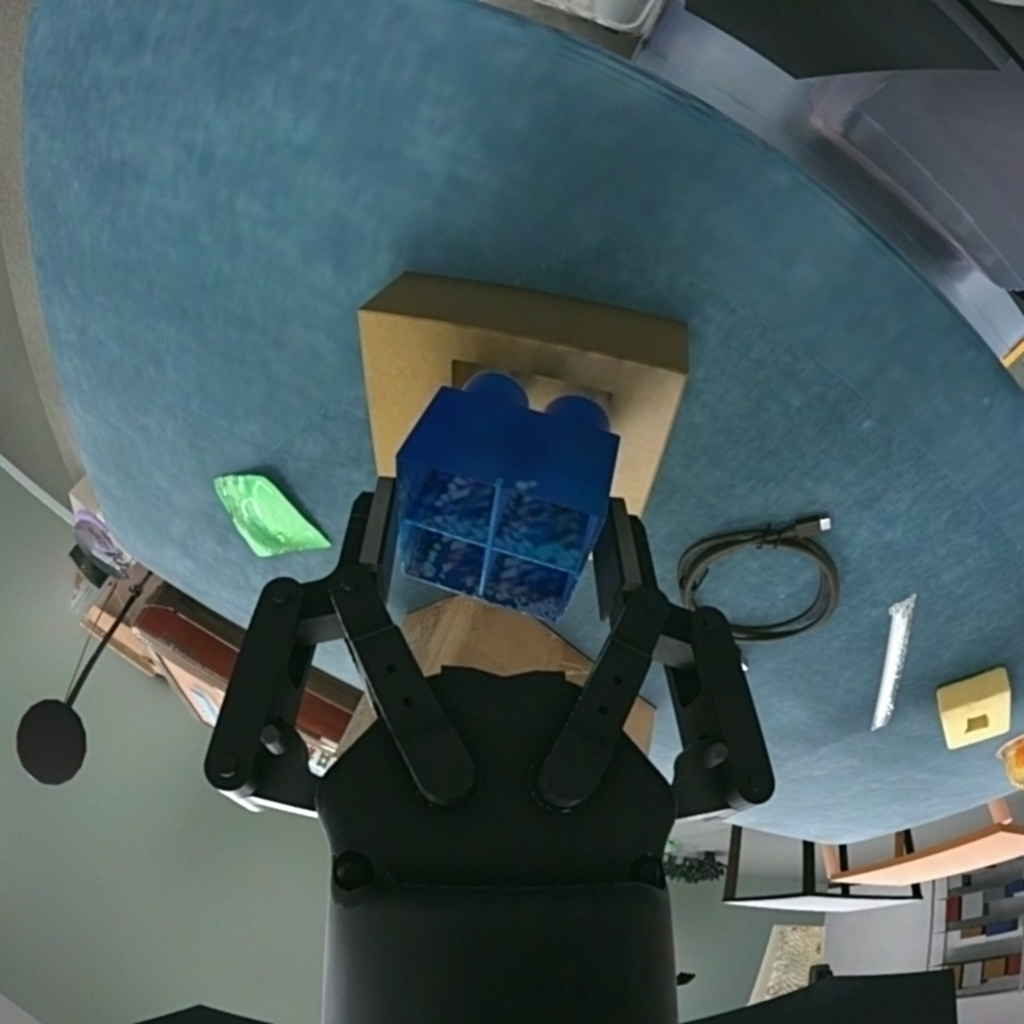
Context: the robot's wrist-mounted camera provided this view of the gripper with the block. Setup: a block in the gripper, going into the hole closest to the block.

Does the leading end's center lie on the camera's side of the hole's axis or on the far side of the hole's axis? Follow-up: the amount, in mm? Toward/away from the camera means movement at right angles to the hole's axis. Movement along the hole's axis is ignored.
Camera's side, 11.9 mm
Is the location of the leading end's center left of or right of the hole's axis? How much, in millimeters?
Right, 2.7 mm
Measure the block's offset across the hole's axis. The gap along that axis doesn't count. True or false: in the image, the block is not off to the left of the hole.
True
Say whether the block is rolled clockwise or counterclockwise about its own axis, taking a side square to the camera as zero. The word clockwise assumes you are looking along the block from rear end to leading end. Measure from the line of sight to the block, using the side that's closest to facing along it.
Counterclockwise
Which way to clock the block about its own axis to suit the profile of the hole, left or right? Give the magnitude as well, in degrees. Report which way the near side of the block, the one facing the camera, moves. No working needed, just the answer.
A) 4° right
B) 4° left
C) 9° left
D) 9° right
B
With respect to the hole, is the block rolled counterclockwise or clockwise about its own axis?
Clockwise
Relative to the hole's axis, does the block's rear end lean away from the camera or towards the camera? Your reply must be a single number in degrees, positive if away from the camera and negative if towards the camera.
+1
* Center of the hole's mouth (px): [523, 439]
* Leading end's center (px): [530, 439]
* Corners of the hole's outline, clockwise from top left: [451, 358], [613, 392], [585, 510], [452, 477]
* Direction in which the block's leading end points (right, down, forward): [0.27, -0.71, 0.65]
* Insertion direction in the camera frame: [0.27, -0.69, 0.67]
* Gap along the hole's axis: 12.7 mm
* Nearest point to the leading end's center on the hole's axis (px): [516, 457]
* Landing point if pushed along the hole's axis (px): [537, 422]
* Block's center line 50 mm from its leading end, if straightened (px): [494, 528]
